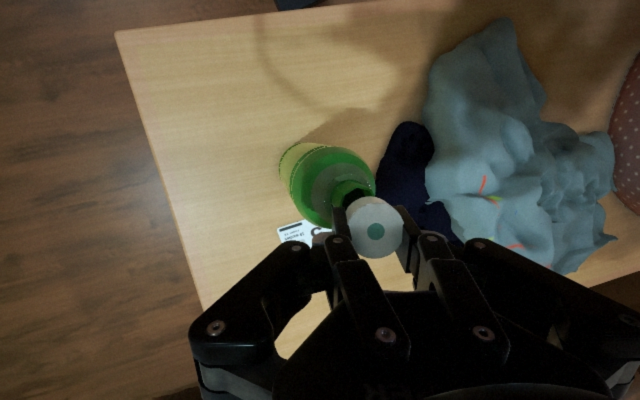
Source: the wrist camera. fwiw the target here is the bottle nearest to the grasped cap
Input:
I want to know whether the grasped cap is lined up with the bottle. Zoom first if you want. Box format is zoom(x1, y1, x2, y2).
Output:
zoom(310, 170, 420, 280)
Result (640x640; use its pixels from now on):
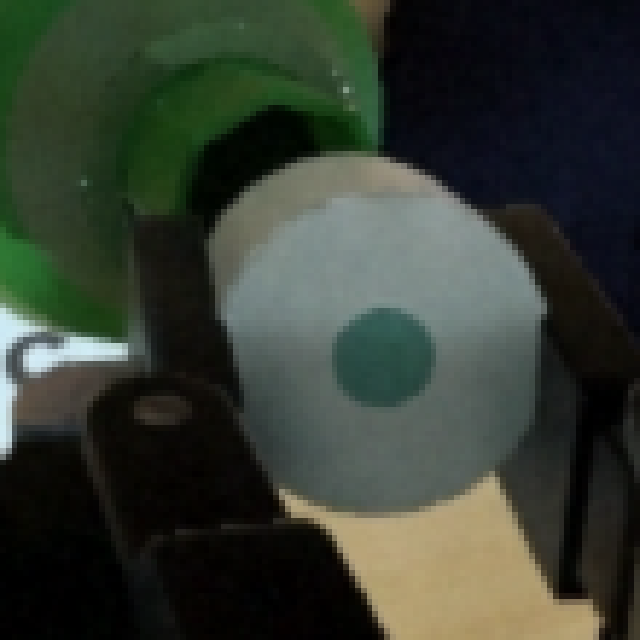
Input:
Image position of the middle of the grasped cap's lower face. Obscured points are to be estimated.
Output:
(340, 299)
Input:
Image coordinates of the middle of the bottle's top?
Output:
(282, 206)
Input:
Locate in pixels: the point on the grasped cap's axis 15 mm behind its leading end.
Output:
(370, 341)
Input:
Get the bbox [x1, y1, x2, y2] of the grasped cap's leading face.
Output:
[191, 152, 490, 443]
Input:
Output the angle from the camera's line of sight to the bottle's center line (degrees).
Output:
24
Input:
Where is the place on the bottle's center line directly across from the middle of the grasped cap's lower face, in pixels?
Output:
(306, 223)
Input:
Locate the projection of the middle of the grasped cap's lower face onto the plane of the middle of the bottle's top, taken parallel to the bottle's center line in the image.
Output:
(315, 280)
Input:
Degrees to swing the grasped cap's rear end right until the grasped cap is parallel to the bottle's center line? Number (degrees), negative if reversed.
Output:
11
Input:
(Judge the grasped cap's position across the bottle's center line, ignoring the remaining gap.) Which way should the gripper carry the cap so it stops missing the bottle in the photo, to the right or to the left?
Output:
It should carry it to the left.
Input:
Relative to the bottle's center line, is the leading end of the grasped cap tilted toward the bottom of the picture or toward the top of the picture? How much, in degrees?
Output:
2 degrees down
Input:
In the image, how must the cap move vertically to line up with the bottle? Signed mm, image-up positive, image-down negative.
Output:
+8.1 mm
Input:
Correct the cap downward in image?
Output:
No
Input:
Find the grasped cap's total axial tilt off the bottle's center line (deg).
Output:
11
